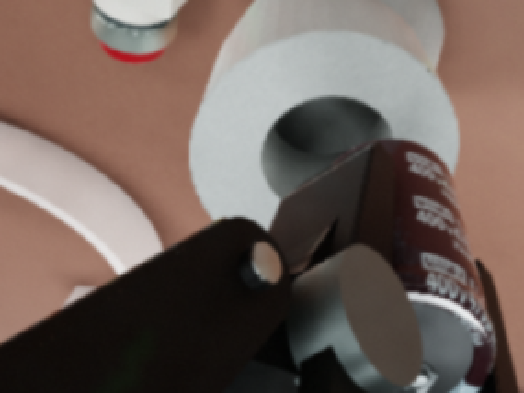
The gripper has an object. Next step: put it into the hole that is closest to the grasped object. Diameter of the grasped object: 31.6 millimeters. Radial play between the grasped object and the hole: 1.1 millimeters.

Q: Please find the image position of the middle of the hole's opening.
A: (330,157)
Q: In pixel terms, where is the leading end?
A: (387,196)
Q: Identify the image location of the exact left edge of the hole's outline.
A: (262,169)
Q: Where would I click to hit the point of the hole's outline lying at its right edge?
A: (396,145)
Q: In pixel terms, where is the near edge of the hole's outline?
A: (320,97)
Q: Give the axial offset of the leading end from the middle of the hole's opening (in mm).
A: 17
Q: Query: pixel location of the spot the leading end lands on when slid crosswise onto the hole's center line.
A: (333,195)
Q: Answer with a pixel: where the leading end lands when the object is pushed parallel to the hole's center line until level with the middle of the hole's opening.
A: (379,158)
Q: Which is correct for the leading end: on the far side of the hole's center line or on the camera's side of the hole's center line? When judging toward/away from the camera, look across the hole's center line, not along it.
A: far side
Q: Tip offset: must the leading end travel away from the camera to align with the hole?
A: no
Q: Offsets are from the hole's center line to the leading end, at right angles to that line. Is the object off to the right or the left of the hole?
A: It's off to the right.
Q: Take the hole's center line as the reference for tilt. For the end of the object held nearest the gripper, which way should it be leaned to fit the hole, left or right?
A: right
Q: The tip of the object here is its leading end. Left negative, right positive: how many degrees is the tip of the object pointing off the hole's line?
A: 5°
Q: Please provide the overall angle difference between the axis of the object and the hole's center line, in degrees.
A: 5
